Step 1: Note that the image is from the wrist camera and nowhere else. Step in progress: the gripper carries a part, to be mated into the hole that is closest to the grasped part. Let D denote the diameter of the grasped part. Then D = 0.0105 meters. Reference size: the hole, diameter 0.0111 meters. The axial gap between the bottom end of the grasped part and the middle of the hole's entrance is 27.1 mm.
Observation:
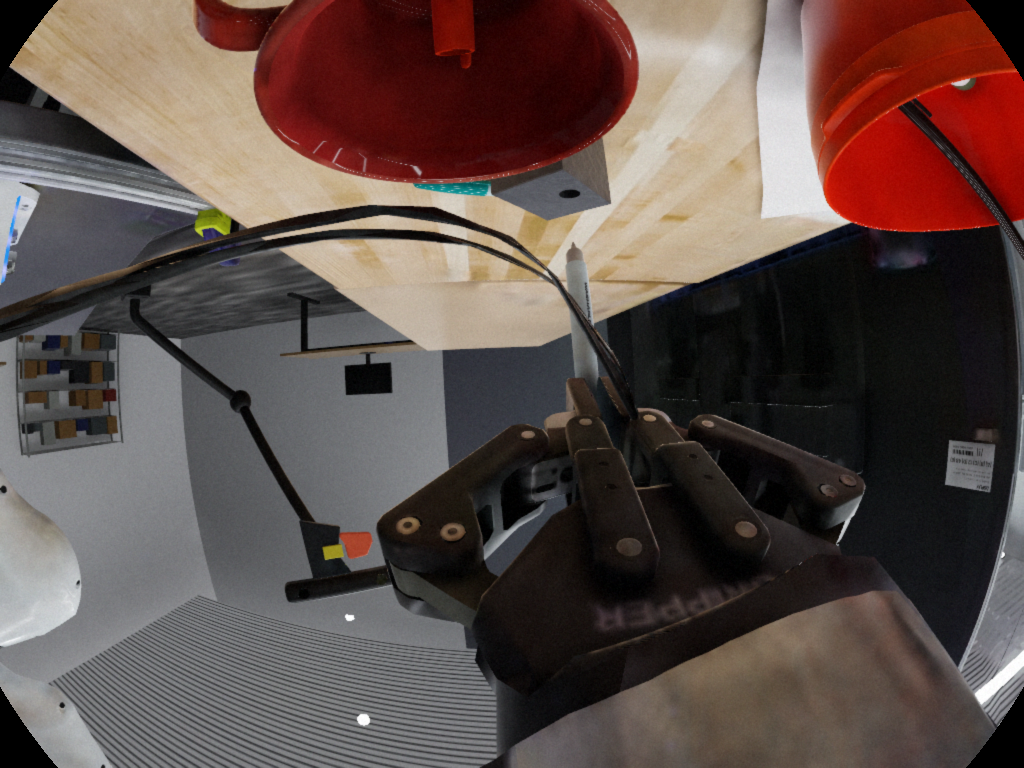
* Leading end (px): (573, 242)
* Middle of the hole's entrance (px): (569, 194)
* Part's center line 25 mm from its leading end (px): (577, 284)
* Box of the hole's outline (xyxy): [558, 189, 580, 198]
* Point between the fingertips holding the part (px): (589, 398)
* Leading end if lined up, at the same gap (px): (573, 242)
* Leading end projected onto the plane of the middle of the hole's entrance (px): (568, 194)
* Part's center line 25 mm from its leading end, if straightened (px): (576, 290)
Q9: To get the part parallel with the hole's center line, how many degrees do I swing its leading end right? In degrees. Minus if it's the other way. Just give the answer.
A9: 2.0
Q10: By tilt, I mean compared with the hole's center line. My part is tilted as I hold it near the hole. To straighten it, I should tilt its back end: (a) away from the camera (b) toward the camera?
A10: a
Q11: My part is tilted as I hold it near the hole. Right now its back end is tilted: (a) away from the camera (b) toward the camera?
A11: b
